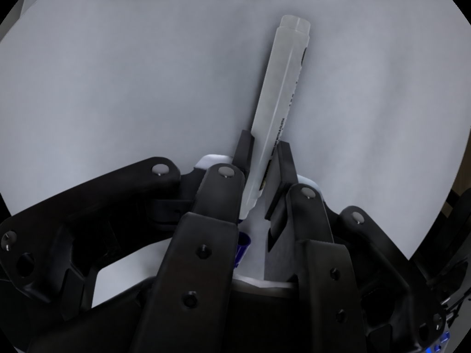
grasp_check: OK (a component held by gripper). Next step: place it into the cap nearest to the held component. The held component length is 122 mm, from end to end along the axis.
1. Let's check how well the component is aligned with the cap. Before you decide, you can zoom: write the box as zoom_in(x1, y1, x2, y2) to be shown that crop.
zoom_in(210, 180, 310, 280)
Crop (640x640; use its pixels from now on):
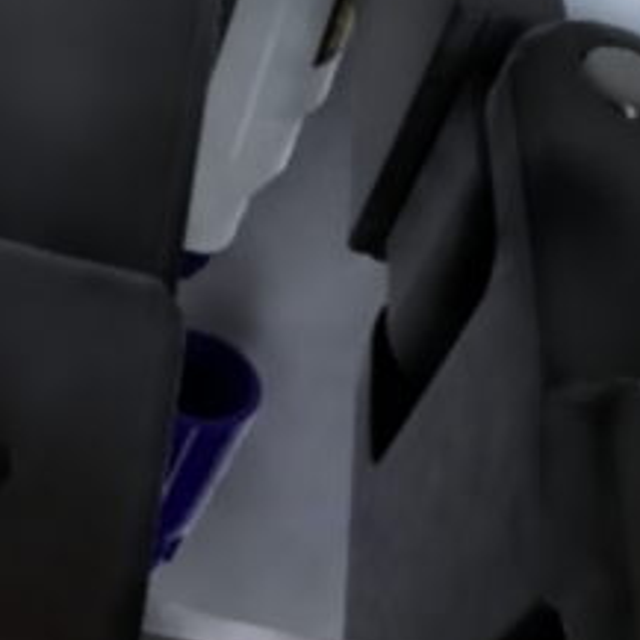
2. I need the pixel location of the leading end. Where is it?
[182, 275]
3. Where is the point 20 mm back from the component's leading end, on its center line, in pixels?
[226, 135]
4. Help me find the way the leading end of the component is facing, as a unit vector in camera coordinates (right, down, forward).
[-0.20, 0.82, 0.54]
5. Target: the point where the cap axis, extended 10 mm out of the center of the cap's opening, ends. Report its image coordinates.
[224, 317]
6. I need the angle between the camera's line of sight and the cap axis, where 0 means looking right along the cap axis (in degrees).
45
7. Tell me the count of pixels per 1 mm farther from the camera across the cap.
6.0
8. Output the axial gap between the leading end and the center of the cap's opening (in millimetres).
16.7
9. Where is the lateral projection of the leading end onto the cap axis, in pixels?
[243, 275]
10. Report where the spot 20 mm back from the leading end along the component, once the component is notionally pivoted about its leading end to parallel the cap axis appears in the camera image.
[240, 128]
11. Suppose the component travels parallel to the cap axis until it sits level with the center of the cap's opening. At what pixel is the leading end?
[140, 377]
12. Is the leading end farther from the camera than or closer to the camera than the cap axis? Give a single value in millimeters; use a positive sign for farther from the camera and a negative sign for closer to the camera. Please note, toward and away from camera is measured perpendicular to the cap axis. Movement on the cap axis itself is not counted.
-3.9
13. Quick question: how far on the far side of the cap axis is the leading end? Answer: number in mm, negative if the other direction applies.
-3.9
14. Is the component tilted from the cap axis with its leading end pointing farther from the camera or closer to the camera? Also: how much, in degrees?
5° farther
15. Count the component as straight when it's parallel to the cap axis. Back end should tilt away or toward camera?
away
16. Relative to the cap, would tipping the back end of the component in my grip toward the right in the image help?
Yes
